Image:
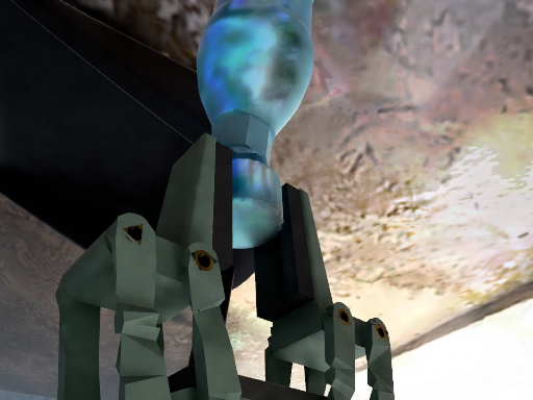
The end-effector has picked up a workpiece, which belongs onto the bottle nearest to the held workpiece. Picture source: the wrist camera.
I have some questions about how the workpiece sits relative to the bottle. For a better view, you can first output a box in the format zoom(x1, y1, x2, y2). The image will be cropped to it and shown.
zoom(170, 90, 340, 260)
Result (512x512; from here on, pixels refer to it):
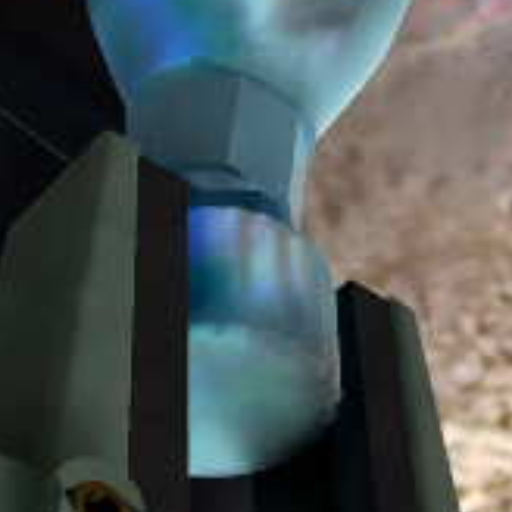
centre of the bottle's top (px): (204,223)
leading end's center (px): (213,290)
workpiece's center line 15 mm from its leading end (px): (213,380)
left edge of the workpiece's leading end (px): (91,280)
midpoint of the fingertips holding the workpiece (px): (220,282)
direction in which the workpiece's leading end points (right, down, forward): [-0.04, -0.76, 0.64]
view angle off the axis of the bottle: 51°
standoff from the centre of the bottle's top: 13.0 mm
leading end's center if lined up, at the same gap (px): (191,298)
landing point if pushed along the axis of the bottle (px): (225,214)
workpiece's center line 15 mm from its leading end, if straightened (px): (197,386)

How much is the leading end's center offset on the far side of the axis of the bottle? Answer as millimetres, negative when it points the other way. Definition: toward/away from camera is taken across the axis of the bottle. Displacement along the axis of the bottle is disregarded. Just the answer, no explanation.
-2.7

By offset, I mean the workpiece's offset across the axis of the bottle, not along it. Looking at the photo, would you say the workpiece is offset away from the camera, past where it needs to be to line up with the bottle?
No

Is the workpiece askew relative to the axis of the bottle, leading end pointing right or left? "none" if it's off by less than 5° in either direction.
left

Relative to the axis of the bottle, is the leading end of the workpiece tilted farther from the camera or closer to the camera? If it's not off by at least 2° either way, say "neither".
farther

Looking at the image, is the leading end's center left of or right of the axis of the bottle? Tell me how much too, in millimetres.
right, 2.7 mm
